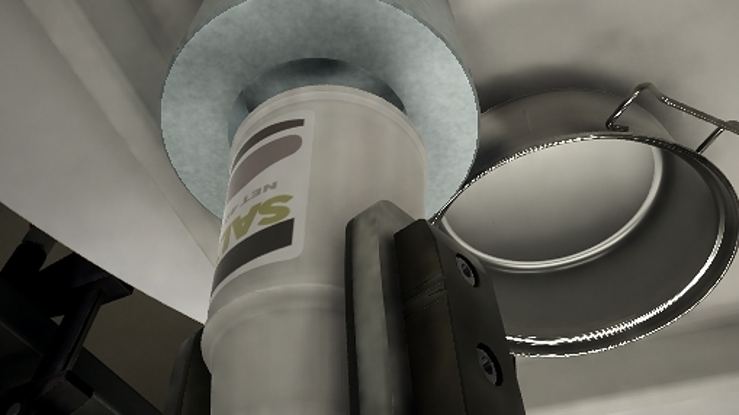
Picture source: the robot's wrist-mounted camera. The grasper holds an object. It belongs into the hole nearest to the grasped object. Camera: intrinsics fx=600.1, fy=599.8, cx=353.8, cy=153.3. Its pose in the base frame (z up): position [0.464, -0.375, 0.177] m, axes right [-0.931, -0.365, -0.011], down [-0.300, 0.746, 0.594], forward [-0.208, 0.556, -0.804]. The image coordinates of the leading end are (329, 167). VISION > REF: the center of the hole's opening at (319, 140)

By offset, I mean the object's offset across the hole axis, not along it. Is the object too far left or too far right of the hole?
right
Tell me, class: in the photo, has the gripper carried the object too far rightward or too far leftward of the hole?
It has carried it too far rightward.
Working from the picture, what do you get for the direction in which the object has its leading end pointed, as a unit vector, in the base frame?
[0.01, -0.03, -1.00]
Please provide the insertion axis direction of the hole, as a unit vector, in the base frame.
[0.00, 0.00, -1.00]
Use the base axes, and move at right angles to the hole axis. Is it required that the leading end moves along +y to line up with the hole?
yes
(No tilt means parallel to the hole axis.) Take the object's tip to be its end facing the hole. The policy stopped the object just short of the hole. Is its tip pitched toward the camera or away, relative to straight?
Its tip is pitched toward the camera.
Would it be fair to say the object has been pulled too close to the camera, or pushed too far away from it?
pulled
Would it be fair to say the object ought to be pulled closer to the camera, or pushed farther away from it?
pushed
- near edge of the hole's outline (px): (326, 58)
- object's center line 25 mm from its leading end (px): (323, 247)
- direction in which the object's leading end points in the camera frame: [0.02, -0.62, 0.78]
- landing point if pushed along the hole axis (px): (332, 132)
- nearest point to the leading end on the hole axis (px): (316, 175)
